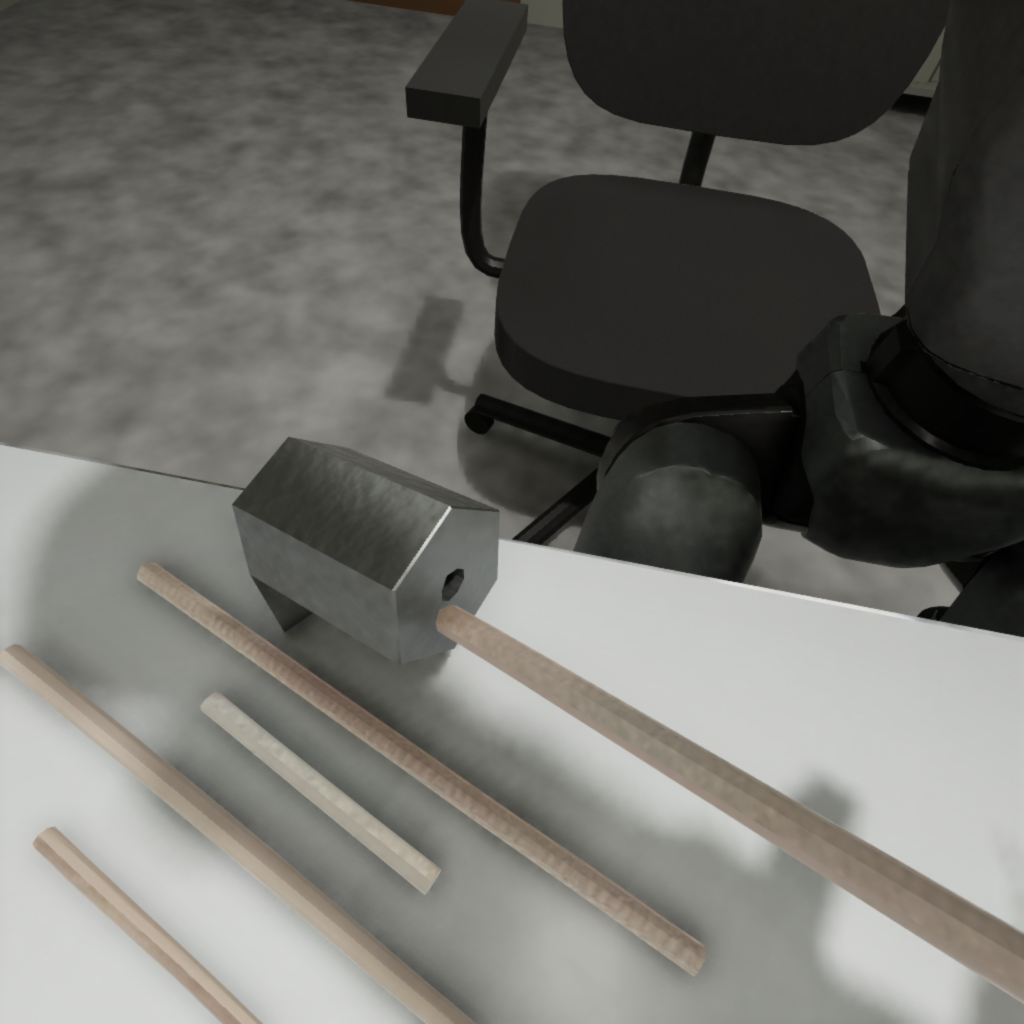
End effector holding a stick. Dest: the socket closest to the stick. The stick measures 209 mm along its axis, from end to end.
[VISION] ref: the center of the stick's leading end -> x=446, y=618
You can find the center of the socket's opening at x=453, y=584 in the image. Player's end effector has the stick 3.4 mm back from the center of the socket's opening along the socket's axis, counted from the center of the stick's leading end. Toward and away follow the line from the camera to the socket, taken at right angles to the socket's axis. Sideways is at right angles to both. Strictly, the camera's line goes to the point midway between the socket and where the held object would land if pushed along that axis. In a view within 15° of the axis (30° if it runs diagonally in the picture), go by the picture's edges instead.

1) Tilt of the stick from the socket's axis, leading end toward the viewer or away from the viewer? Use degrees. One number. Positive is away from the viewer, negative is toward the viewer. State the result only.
+14

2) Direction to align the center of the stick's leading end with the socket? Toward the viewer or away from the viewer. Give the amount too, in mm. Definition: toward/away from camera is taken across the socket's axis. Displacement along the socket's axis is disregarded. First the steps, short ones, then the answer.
Leading end at x=446, y=618, socket at x=453, y=584
Gap along the axis ≈ 3.4 mm
Pushed straight in, it lands at x=434, y=611
Its miss has a component of 3.2 px toward the viewer
Scale that way ≈ 2.08 px/mm
Offset = 3.2 / 2.08 = 1.5 mm
So: Away, 1.5 mm

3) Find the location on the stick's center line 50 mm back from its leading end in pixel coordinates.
x=627, y=726

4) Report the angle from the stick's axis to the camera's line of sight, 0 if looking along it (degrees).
48°

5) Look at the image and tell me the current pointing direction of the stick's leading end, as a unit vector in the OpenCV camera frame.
[-0.71, -0.27, 0.65]

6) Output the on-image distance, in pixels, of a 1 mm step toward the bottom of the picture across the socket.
4.3

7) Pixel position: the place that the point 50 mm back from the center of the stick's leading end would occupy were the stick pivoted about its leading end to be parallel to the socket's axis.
x=647, y=725

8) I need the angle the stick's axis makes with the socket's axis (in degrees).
14°
